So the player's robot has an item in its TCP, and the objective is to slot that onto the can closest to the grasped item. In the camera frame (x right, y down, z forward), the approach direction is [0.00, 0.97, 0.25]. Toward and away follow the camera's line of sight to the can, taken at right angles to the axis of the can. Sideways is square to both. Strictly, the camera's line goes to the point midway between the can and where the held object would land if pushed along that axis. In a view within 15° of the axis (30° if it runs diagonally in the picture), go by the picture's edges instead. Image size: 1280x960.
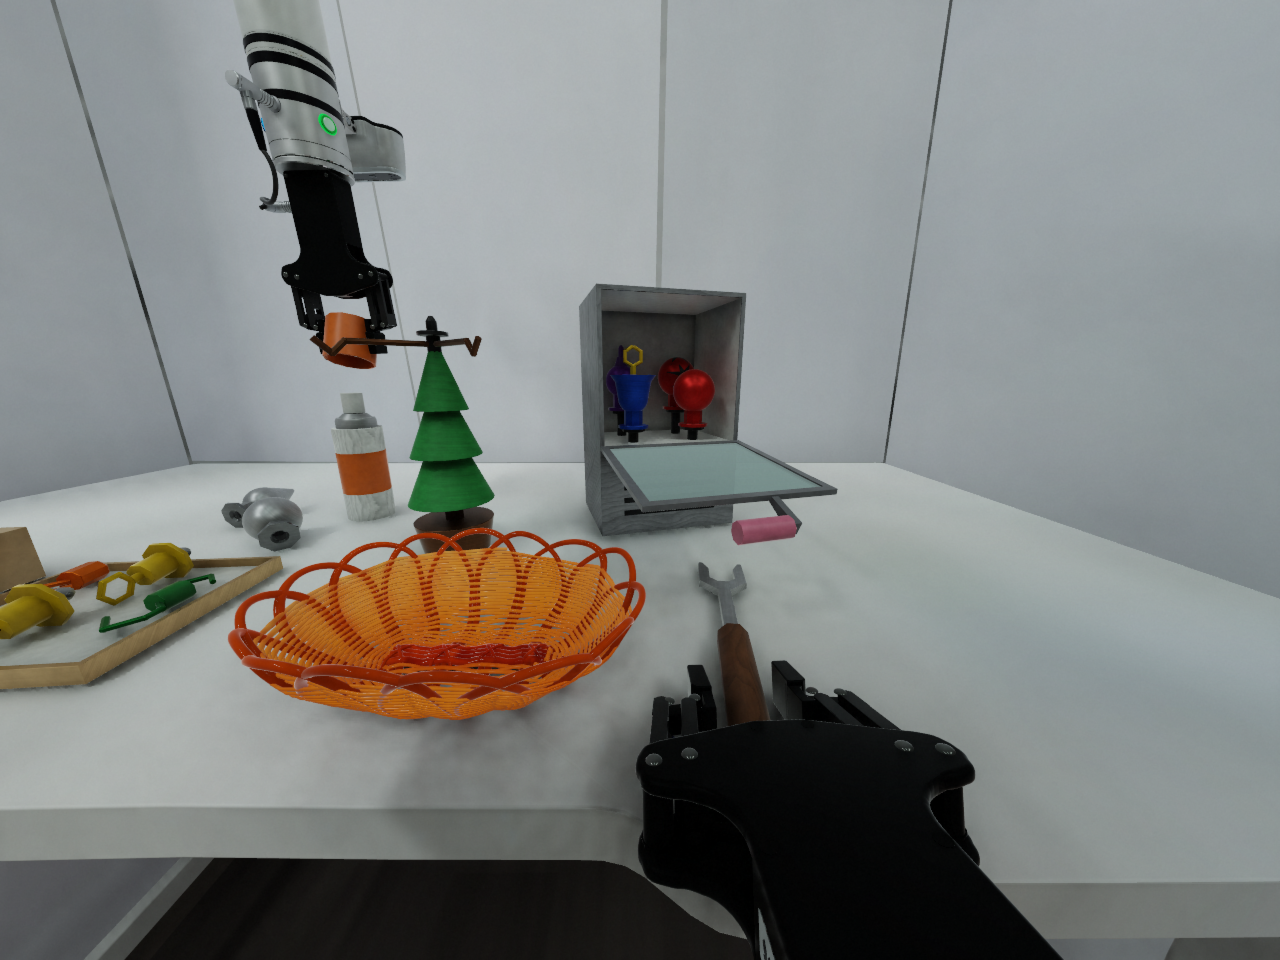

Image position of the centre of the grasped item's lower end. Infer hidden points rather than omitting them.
(350,361)
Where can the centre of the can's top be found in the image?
(351,392)
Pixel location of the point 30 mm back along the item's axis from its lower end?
(352,332)
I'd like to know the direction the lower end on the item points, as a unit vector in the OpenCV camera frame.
[-0.01, 1.00, -0.08]
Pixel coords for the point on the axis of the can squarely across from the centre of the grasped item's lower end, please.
(345,361)
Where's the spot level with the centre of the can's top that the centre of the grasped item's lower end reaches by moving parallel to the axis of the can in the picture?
(355,392)
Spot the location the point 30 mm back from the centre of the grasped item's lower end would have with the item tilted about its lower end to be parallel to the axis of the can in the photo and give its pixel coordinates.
(344,329)
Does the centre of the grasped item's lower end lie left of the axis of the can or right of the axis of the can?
Right
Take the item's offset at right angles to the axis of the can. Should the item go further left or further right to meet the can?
left
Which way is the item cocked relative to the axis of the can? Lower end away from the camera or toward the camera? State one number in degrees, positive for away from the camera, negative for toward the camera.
-15
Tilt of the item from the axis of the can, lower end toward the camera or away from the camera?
Toward
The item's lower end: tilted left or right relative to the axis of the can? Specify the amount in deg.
Left, 11°
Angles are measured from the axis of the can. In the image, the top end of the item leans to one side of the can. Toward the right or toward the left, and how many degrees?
Toward the right, 11°
